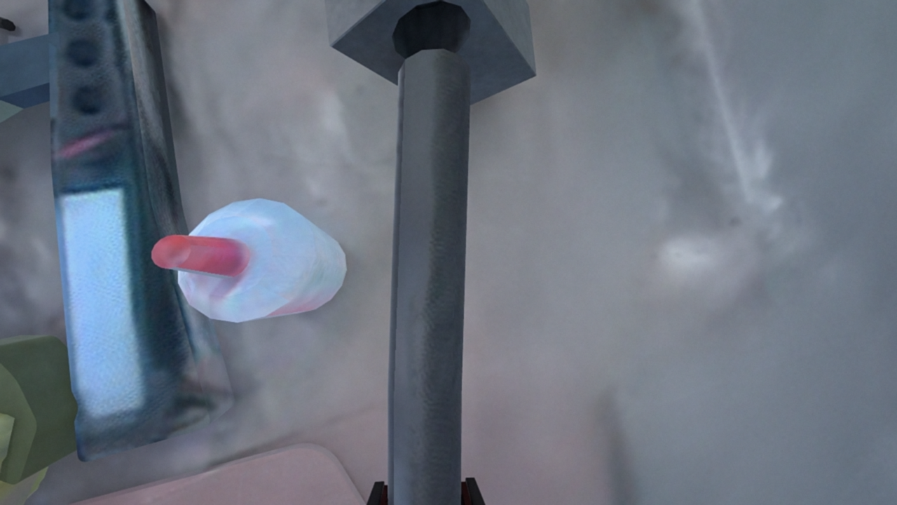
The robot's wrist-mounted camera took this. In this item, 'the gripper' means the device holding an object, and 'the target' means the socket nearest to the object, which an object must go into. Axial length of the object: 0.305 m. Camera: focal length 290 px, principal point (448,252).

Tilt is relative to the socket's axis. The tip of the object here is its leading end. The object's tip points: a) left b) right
b
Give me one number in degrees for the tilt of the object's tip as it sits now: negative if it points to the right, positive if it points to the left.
-7°
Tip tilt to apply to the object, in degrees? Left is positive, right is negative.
+7°
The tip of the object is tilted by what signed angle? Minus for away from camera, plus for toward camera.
-4°
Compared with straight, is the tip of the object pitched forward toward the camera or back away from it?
The tip is pitched back away from the camera.
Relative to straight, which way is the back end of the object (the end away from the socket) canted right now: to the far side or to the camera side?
Camera side
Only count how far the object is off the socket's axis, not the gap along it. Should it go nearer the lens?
Yes
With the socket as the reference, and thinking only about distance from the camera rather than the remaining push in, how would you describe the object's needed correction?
Closer to the camera
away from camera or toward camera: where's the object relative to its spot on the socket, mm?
away from camera, 4 mm
